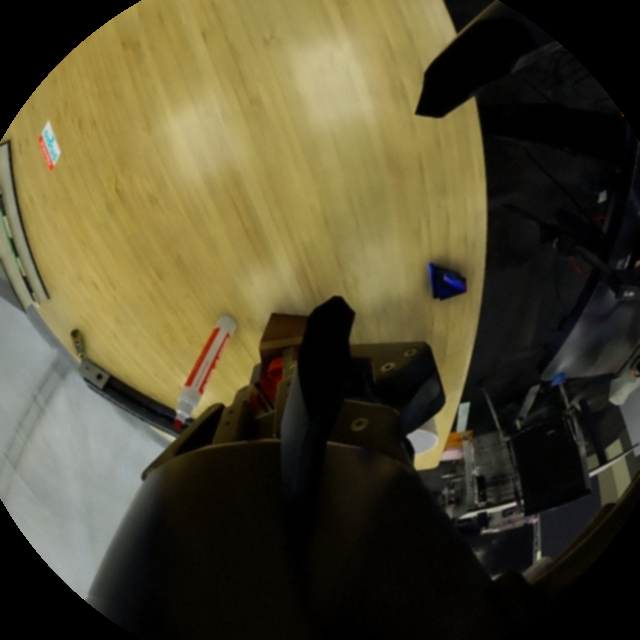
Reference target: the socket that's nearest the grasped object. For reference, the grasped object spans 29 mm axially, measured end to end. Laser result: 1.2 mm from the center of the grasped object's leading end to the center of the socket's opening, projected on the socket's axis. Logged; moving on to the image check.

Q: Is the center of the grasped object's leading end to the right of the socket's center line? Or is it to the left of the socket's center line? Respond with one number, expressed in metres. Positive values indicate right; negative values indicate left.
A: 0.000
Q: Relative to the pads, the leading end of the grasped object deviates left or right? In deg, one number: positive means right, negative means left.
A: 1
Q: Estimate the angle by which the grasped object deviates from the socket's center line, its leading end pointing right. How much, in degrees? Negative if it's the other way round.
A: 3
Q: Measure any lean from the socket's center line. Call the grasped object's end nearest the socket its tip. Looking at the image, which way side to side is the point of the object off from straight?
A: Right
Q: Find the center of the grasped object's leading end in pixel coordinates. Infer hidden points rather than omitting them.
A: (280, 367)
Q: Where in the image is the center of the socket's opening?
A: (281, 366)
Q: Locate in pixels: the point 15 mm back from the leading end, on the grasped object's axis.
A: (280, 375)
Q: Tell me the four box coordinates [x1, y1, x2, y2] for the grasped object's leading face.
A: [269, 357, 291, 377]
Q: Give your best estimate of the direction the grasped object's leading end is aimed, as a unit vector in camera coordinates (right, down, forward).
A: [-0.15, -0.19, 0.97]
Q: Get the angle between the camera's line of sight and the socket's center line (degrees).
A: 21
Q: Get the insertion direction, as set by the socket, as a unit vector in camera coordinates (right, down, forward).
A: [-0.20, -0.18, 0.96]
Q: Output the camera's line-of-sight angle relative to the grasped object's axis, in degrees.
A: 22
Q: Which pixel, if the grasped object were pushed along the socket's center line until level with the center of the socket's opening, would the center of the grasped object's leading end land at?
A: (280, 366)
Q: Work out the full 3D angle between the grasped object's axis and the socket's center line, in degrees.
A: 3
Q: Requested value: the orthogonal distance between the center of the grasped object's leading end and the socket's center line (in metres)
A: 0.000
